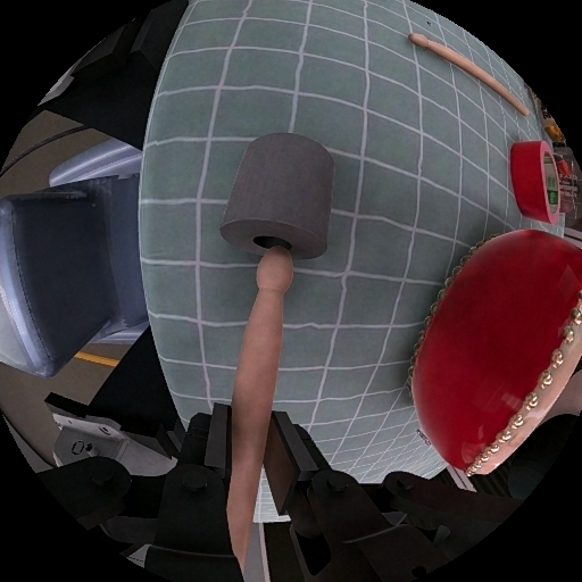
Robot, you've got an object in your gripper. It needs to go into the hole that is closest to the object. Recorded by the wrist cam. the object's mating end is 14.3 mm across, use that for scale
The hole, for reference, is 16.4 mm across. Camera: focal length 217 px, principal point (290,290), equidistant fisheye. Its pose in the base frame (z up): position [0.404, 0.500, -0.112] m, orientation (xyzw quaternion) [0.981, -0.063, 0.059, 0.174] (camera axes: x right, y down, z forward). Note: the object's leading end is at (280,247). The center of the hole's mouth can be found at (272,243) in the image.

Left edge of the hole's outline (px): (252,240)
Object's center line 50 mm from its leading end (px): (256,372)
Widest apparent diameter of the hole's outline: 40 px
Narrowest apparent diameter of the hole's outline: 13 px
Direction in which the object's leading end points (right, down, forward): [0.16, -0.95, 0.26]
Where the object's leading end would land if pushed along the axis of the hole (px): (280,245)
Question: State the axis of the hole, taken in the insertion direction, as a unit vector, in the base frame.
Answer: [0.31, 0.85, -0.42]
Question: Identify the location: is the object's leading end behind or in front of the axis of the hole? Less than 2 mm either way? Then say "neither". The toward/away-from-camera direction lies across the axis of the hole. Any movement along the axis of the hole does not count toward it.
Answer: neither
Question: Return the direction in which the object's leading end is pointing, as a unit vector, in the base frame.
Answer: [0.32, 0.78, -0.54]
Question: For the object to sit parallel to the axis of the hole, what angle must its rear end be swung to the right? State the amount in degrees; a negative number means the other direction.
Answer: 1
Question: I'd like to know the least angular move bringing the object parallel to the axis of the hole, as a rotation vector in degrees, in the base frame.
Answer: [7, -2, 2]
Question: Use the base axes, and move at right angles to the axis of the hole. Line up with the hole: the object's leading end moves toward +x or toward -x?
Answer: -x
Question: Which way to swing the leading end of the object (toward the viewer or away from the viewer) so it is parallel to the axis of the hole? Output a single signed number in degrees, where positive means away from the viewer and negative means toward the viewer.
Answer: -8
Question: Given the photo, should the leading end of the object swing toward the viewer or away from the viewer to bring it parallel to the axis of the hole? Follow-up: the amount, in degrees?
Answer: Toward, 8°
